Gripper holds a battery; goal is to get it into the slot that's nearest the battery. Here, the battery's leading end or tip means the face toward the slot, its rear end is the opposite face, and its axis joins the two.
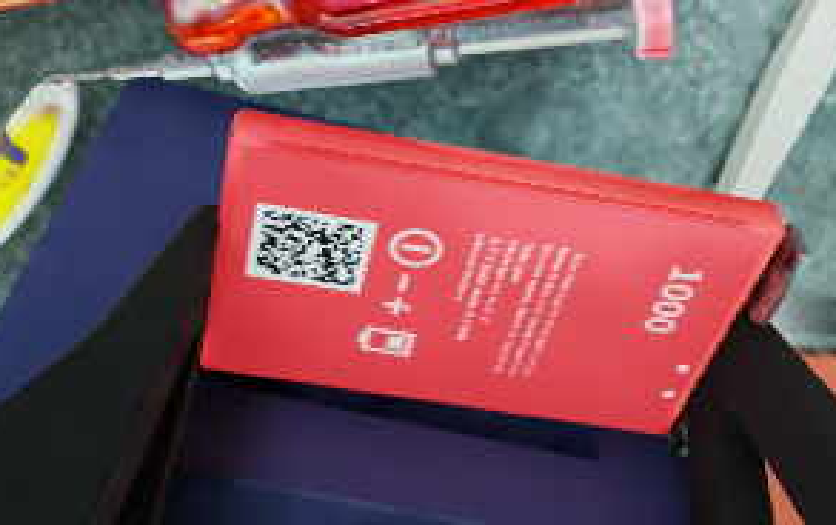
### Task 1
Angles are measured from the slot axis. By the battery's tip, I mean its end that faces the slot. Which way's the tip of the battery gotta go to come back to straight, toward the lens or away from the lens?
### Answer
Toward
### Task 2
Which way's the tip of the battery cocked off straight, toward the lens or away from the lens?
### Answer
Away
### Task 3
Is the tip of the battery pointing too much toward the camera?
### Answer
No
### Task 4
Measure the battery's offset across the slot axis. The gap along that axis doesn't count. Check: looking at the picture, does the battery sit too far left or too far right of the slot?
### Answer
Too far right
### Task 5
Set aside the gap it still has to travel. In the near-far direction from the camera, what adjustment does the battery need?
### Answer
Move it nearer the camera.
